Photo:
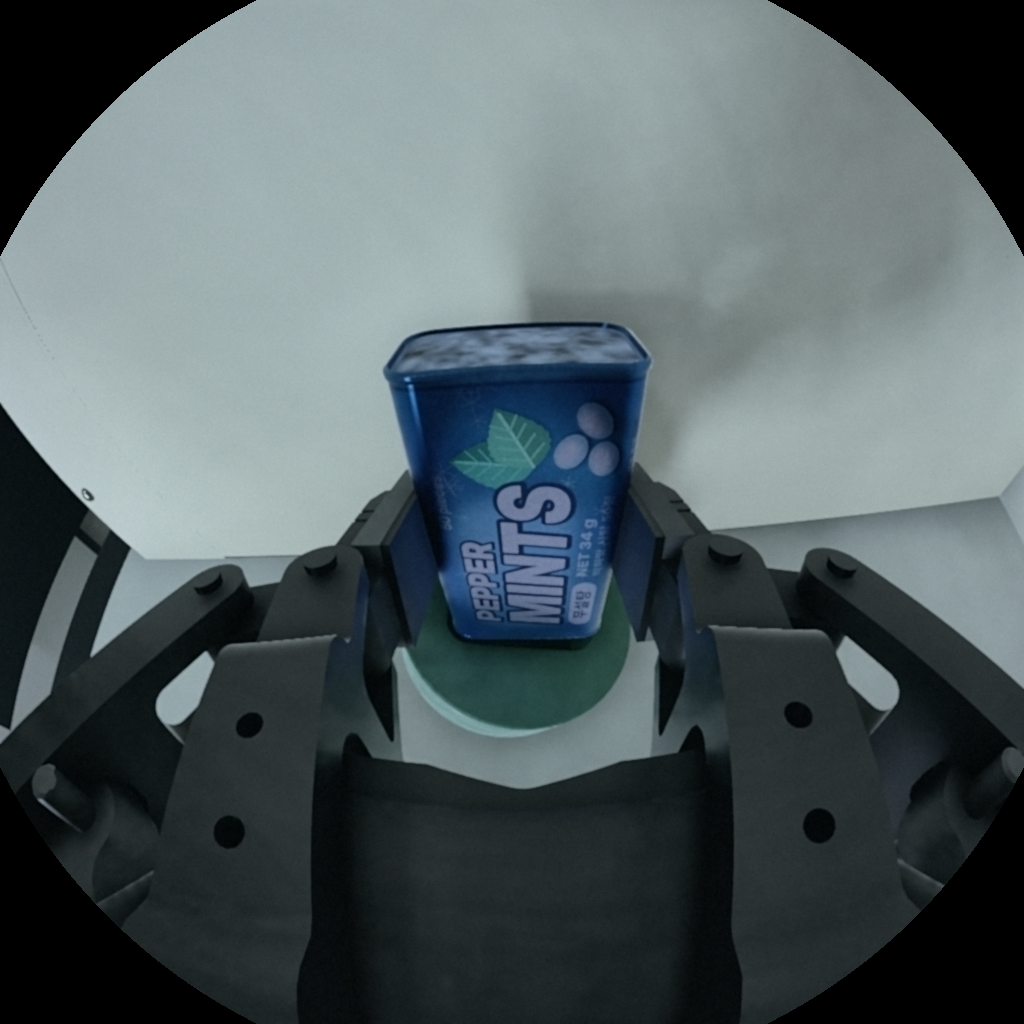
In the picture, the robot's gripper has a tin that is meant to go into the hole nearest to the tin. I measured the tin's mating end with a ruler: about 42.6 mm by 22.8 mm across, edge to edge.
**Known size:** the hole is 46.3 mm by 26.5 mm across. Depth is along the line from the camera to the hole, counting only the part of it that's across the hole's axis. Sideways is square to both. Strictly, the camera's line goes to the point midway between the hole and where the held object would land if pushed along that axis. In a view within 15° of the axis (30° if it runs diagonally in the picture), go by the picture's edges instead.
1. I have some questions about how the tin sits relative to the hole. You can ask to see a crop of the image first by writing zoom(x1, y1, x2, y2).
zoom(400, 270, 900, 770)
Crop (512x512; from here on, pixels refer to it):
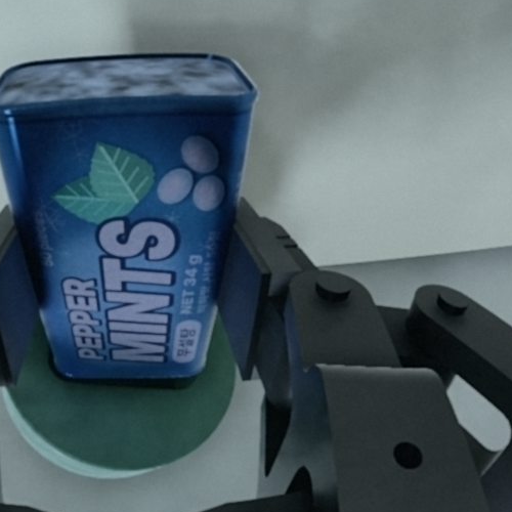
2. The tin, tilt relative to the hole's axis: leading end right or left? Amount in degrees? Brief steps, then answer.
Leading end at (129, 343)
50 mm back along its center line: (128, 205)
If it were straight, that would be at (195, 237)
The difference has a component of 74.9 px left
At about 5.19 px/mm, that's 74.9 / 5.19 = 14.4 mm
Its rear end leans asin(14.4 / 50) = 17° that way, so its leading end points right
Answer: right, 17 degrees
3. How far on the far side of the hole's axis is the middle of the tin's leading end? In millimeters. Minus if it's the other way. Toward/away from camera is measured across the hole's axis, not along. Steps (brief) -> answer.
Leading end at (129, 343), hole at (125, 345)
Gap along the axis ≈ 6.8 mm
Pushed straight in, it lands at (123, 352)
Its miss has a component of 6.6 px toward the camera
Scale that way ≈ 2.93 px/mm
Offset = 6.6 / 2.93 = 2.3 mm
Answer: -2.3
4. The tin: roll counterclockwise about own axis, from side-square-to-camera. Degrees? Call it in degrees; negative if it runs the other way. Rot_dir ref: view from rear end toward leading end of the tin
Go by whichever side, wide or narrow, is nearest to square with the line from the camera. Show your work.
Across its leading end, its midline runs from (56, 343) to (202, 342)
Square to the camera, that would run from (56, 343) to (202, 342)
So it's rolled about 0°
Answer: 0
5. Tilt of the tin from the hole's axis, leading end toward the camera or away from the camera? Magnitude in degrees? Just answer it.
0 degrees
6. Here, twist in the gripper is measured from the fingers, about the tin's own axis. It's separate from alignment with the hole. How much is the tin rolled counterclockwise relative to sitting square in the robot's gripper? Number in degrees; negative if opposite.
-1
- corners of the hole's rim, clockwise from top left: (53, 299), (191, 315), (198, 390), (45, 379)
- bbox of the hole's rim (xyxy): [45, 299, 198, 390]
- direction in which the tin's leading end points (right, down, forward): [0.03, 0.72, 0.69]
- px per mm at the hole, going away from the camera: 2.9
